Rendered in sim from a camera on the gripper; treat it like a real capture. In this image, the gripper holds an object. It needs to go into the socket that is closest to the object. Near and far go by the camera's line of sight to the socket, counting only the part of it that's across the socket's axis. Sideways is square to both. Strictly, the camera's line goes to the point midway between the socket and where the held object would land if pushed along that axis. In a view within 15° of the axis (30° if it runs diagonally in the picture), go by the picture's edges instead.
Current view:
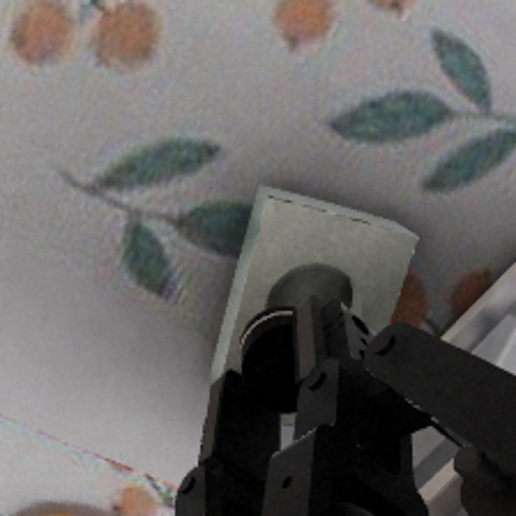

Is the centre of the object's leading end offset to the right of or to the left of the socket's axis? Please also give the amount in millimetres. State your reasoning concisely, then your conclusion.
Leading end at [281, 345], socket at [314, 310]
Gap along the axis ≈ 10.4 mm
Pushed straight in, it lands at [277, 333]
Its miss has a component of 42.8 px to the left
Scale that way ≈ 3.06 px/mm
Offset = 42.8 / 3.06 = 14.0 mm
Answer: 14.0 mm left
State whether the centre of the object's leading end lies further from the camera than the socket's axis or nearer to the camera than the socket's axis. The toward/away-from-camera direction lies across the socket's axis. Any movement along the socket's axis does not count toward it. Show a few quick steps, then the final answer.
Leading end at [281, 345], socket at [314, 310]
Gap along the axis ≈ 10.4 mm
Pushed straight in, it lands at [277, 333]
Its miss has a component of 5.4 px further from the camera
Scale that way ≈ 2.83 px/mm
Offset = 5.4 / 2.83 = 1.9 mm
Answer: Further
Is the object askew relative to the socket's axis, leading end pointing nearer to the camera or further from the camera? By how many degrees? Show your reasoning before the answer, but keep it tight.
If it were straight, the object would be seen about 23° from end-on
It's seen about 23° from end-on
Its back end leans 23 - 23 = 0°
Answer: 0°
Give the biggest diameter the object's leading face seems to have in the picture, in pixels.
85
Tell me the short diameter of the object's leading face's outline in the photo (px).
78
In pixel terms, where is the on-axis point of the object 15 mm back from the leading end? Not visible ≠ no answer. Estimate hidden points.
[288, 363]
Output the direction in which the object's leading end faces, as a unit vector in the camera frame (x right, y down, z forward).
[-0.19, -0.42, 0.89]
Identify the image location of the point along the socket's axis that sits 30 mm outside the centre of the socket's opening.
[333, 344]
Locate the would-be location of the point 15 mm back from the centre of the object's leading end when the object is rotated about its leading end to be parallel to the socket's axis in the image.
[288, 364]
